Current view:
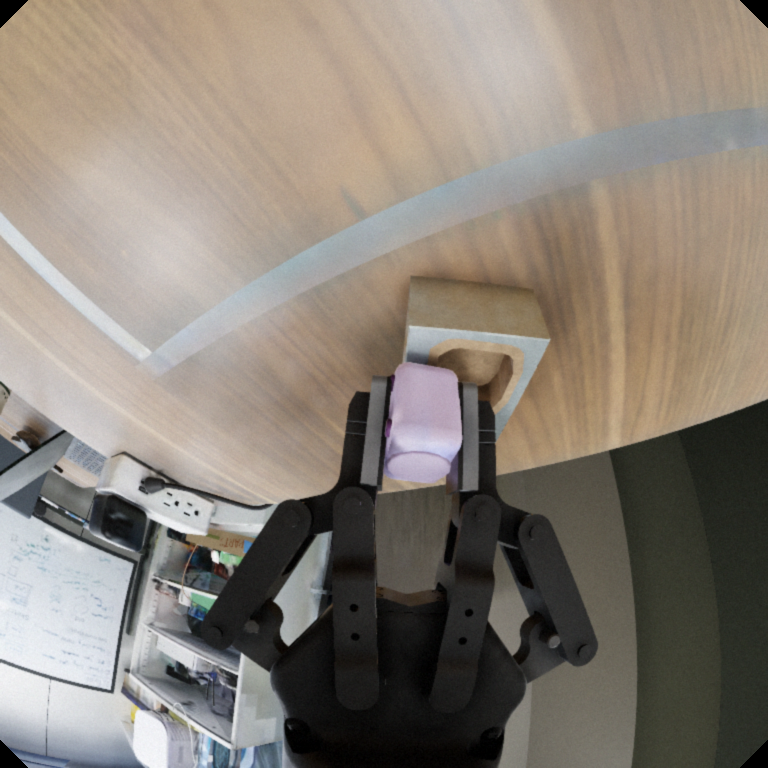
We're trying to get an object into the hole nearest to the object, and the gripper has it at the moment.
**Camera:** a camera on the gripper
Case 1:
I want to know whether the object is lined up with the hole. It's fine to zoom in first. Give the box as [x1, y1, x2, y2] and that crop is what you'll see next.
[270, 280, 540, 550]
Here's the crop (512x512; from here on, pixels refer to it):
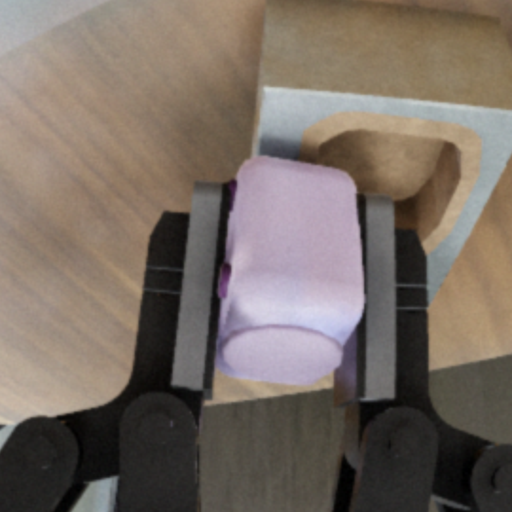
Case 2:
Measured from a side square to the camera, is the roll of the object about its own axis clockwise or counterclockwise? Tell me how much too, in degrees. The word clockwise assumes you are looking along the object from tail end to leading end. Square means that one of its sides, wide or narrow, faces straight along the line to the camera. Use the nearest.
clockwise, 11 degrees
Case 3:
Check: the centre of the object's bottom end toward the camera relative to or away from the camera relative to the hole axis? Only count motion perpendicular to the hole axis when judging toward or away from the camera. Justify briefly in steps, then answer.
Leading end at x=284, y=206, hole at x=381, y=197
Gap along the axis ≈ 5.1 mm
Pushed straight in, it lands at x=285, y=185
Its miss has a component of 15.6 px toward the camera
Scale that way ≈ 3.04 px/mm
Offset = 15.6 / 3.04 = 5.1 mm
Answer: toward
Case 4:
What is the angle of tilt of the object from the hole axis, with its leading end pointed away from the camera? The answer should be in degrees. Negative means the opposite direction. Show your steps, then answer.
If it were straight, the object would be seen about 53° from end-on
It's seen about 51° from end-on
Its tail end leans 53 - 51 = 2° toward the camera, so its leading end points away from the camera
Answer: 2
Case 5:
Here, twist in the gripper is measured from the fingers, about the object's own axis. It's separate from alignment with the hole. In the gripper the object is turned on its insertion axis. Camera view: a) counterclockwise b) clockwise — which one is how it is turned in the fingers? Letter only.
b
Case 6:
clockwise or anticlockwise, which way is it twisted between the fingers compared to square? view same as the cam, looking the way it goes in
clockwise
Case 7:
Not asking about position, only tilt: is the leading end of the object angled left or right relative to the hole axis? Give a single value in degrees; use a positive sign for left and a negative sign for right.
0
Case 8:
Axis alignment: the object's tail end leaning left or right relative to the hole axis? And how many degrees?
0 degrees
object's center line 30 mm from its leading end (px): x=282, y=341
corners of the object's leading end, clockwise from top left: x=247, y=147, x=353, y=163, x=315, y=254, x=225, y=242
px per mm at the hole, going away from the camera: 3.0
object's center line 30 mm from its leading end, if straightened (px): x=281, y=343
